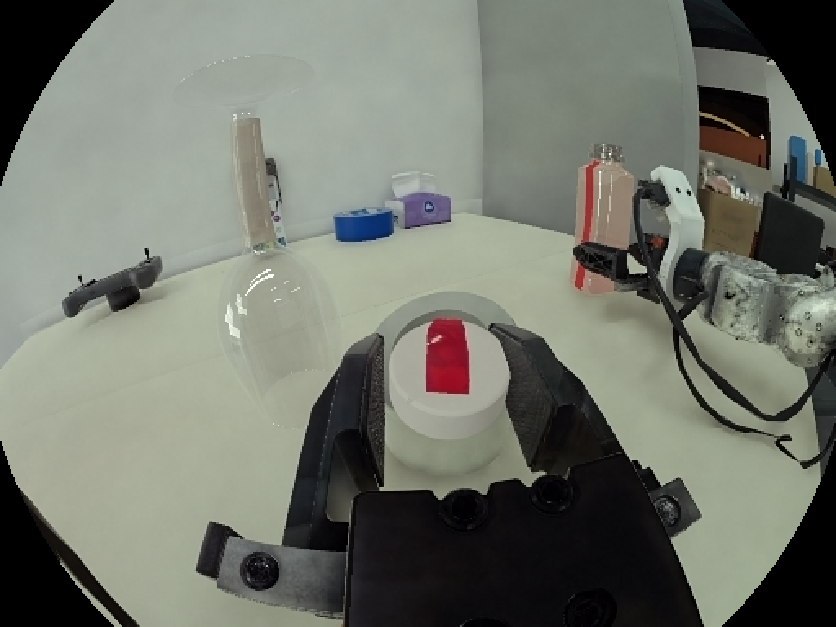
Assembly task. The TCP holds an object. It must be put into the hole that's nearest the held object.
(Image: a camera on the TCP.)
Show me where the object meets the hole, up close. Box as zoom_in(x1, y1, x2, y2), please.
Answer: zoom_in(350, 240, 660, 550)
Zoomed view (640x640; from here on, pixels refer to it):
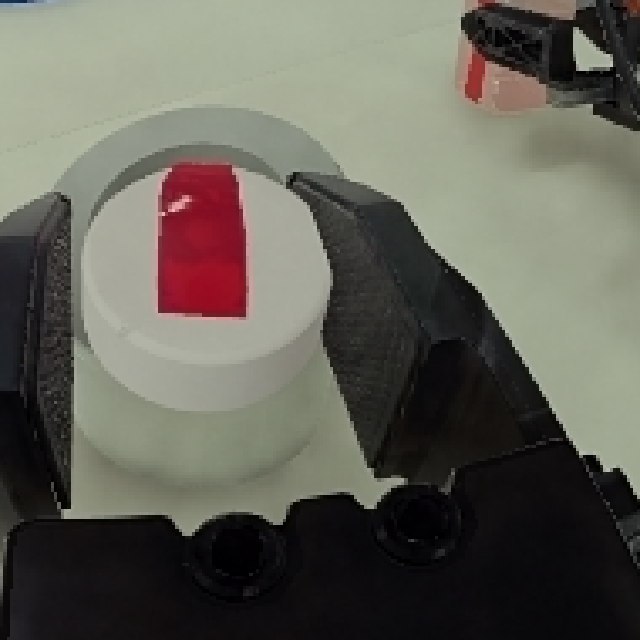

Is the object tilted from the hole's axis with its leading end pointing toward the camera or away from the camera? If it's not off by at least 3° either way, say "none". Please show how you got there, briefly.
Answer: Leading end at (204, 302)
10 mm back along its center line: (207, 266)
If it were straight, that would be at (195, 270)
The difference has a component of 1.2 px away from the camera
At about 5.39 px/mm, that's 1.2 / 5.39 = 0.2 mm
Its tail end leans asin(0.2 / 10) = 1° that way, so its leading end points toward the camera
Final answer: none

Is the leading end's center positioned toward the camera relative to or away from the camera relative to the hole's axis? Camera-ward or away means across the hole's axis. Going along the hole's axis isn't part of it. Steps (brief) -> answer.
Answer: Leading end at (204, 302), hole at (187, 218)
Gap along the axis ≈ 6.6 mm
Pushed straight in, it lands at (209, 320)
Its miss has a component of 104.1 px toward the camera
Scale that way ≈ 4.44 px/mm
Offset = 104.1 / 4.44 = 23.4 mm
Final answer: Toward

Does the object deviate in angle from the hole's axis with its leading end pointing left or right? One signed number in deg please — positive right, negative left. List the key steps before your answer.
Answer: Leading end at (204, 302)
10 mm back along its center line: (207, 266)
If it were straight, that would be at (195, 270)
The difference has a component of 13.2 px right
At about 6.52 px/mm, that's 13.2 / 6.52 = 2.0 mm
Its tail end leans asin(2.0 / 10) = 12° that way, so its leading end points left
Final answer: -12

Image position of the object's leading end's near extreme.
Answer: (235, 410)

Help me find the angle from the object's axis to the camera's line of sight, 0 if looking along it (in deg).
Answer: 34

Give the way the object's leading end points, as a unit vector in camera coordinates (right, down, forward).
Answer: [0.03, 0.74, 0.68]
